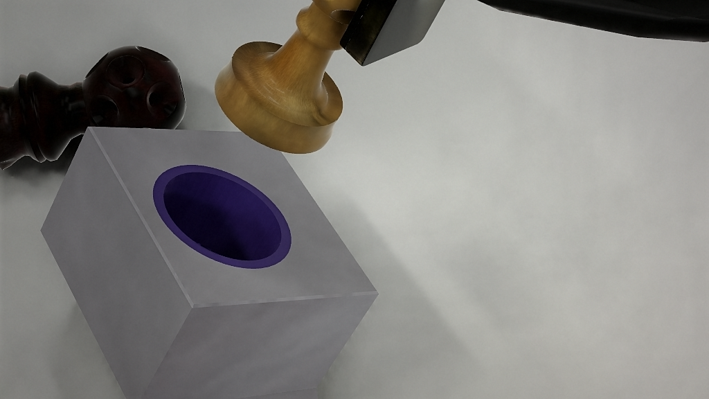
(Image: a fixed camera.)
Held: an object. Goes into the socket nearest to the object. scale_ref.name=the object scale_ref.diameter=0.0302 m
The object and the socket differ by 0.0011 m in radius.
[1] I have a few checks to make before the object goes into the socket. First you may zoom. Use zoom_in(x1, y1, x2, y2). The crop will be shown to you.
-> zoom_in(60, 0, 450, 390)
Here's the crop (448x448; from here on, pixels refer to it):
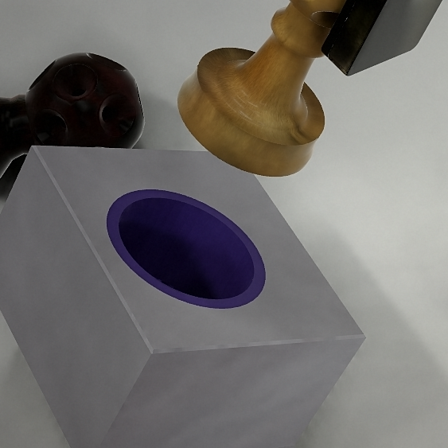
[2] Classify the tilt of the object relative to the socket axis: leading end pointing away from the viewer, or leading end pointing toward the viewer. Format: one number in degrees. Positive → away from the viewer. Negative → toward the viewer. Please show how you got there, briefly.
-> If it were straight, the object would be seen about 61° from end-on
It's seen about 56° from end-on
Its rear end leans 61 - 56 = 5° toward the viewer, so its leading end points away from the viewer
Answer: 5
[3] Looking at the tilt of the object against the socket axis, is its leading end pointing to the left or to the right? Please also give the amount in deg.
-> left, 1 deg
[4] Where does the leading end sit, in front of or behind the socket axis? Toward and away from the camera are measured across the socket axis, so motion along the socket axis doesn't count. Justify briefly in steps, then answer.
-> Leading end at (243, 127), socket at (187, 247)
Gap along the axis ≈ 35.8 mm
Pushed straight in, it lands at (174, 252)
Its miss has a component of 10.7 px toward the viewer
Scale that way ≈ 2.59 px/mm
Offset = 10.7 / 2.59 = 4.1 mm
Answer: in front
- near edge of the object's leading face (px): (222, 164)
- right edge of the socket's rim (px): (252, 282)
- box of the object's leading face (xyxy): [175, 77, 308, 180]
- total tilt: 5 deg
